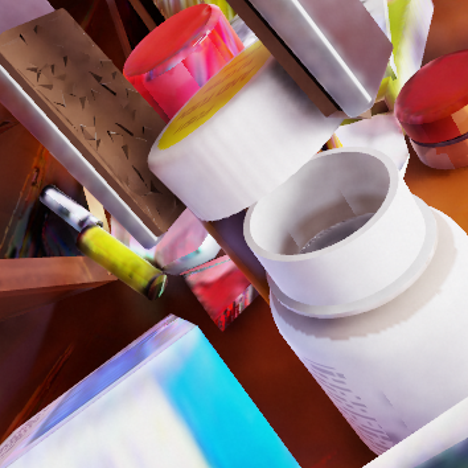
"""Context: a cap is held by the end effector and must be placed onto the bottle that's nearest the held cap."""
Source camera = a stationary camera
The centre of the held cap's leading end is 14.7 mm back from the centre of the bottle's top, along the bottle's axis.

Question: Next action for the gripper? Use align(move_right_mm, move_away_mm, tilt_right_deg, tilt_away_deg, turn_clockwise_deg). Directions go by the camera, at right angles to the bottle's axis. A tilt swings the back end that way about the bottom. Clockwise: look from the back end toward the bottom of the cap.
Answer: align(1.6, -1.0, 10, -13, 0)
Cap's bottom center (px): (271, 148)
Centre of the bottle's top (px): (315, 200)
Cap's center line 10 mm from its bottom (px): (234, 110)
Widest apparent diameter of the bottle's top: 168 px
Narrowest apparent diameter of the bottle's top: 95 px
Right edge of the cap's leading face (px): (354, 76)
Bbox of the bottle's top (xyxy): [243, 146, 397, 261]
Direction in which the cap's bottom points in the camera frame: [0.71, 0.68, 0.16]
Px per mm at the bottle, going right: 5.4
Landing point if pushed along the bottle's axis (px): (306, 202)
